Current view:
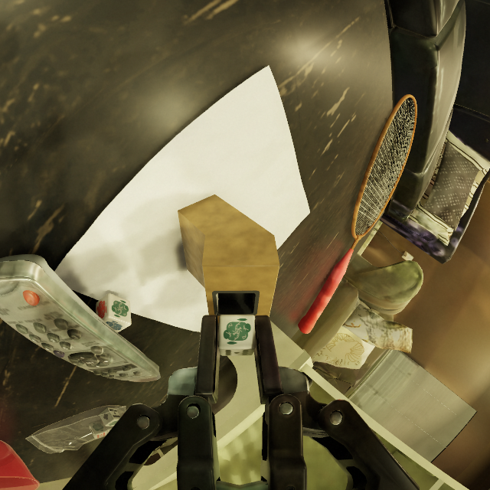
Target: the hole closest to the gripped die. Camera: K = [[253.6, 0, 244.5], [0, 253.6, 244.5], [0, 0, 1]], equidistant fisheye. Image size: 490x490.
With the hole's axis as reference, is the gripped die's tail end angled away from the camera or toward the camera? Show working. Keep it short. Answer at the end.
If it were straight, the gripped die would be seen about 60° from end-on
It's seen about 71° from end-on
Its tail end leans 71 - 60 = 11° away from the camera, so its leading end points toward the camera
Answer: Away

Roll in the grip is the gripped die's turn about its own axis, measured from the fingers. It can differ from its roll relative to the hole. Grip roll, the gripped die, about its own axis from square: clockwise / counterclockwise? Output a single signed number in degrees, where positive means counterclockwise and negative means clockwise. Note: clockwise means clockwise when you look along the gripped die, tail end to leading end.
-1

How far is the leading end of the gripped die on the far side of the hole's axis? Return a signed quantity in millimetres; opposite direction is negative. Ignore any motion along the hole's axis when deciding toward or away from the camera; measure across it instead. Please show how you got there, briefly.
Leading end at (236, 319), hole at (235, 304)
Gap along the axis ≈ 13.0 mm
Pushed straight in, it lands at (236, 297)
Its miss has a component of 6.6 px toward the camera
Scale that way ≈ 1.11 px/mm
Offset = 6.6 / 1.11 = 5.9 mm
Answer: -5.9
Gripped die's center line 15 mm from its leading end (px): (237, 350)
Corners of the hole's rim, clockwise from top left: (215, 293), (255, 292), (253, 313), (217, 313)
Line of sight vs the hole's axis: 56 degrees
